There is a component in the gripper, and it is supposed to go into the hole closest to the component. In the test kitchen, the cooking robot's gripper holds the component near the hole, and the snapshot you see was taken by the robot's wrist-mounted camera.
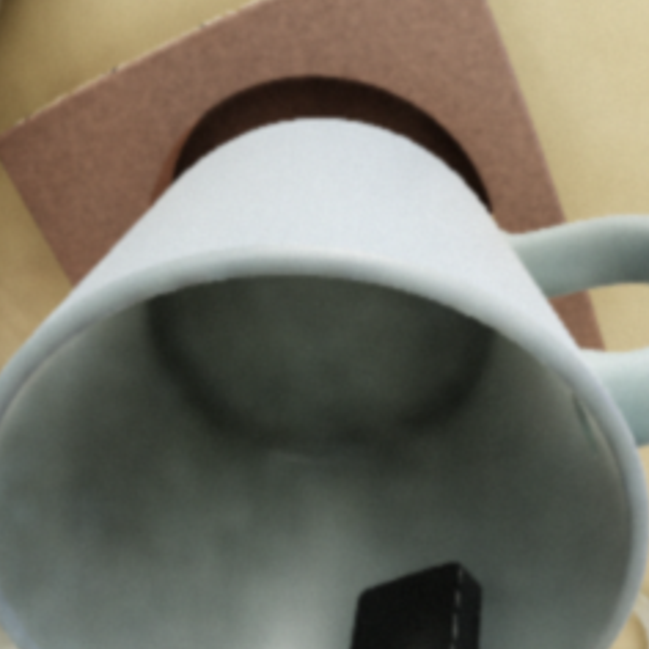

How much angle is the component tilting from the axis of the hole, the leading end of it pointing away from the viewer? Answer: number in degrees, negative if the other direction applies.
+3

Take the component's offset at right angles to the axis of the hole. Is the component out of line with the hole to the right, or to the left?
right

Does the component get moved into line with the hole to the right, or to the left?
left

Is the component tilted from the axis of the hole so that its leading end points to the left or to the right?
Left

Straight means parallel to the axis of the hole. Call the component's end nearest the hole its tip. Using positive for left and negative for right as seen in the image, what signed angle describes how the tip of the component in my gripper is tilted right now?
4°
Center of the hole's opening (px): (318, 250)
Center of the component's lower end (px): (322, 296)
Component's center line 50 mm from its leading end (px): (311, 423)
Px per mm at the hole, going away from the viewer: 3.8
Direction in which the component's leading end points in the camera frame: [0.02, -0.52, 0.85]
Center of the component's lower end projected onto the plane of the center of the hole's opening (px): (334, 251)
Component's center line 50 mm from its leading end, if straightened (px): (285, 432)
